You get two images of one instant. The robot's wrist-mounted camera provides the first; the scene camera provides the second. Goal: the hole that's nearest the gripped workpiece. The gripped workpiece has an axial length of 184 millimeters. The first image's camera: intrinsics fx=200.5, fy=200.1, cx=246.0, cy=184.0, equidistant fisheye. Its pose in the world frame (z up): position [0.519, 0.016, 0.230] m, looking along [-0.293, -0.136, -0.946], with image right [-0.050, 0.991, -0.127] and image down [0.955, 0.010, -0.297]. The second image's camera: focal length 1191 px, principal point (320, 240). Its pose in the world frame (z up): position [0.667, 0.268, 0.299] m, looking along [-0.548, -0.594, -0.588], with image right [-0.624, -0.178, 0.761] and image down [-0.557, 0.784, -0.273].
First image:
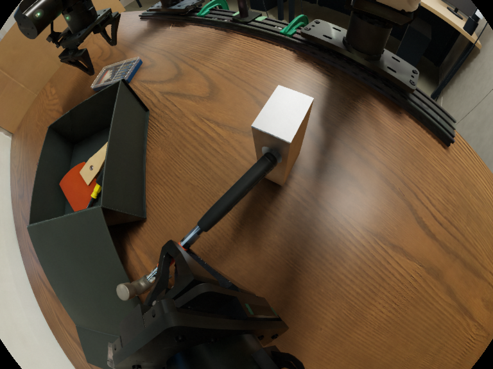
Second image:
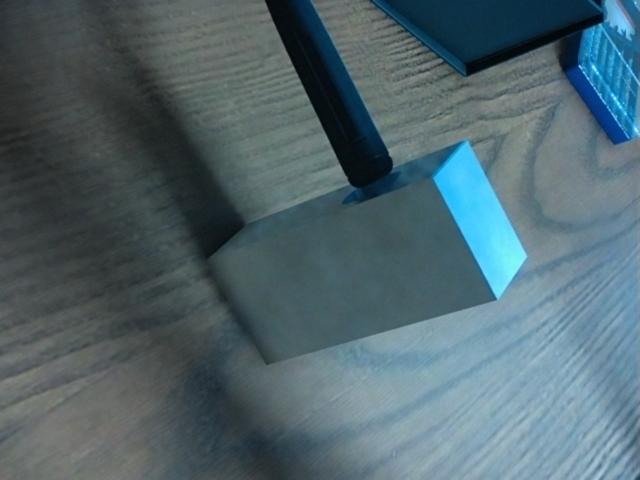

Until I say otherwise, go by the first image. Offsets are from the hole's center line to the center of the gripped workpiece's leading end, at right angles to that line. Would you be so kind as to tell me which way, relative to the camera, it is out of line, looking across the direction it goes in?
Toward the camera

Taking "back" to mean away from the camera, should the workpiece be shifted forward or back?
back

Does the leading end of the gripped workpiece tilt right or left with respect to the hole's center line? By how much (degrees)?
right, 16°

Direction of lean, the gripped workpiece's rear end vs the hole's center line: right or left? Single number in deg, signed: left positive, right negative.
16

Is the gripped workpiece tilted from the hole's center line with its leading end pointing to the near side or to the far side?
near side

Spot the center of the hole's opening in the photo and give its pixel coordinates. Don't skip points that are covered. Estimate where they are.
(271, 155)

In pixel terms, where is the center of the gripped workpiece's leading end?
(274, 156)

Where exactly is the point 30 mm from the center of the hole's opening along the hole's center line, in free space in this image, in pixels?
(254, 186)

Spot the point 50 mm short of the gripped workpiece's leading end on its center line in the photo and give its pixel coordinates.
(229, 200)

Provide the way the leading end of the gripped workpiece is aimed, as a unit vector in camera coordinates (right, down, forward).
[0.71, -0.70, -0.05]

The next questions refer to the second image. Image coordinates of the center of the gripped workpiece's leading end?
(375, 182)

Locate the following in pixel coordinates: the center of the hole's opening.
(371, 187)

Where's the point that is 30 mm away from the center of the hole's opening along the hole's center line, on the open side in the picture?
(328, 109)

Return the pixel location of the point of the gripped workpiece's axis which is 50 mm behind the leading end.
(310, 49)

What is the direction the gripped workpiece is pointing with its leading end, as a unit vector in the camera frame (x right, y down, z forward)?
[0.43, 0.89, -0.13]

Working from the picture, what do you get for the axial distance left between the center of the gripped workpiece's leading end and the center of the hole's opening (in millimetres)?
2.1 mm

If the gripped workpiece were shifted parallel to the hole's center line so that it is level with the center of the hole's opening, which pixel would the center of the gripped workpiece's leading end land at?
(378, 187)

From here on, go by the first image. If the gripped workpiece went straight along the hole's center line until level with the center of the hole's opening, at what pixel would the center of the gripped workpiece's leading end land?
(275, 154)
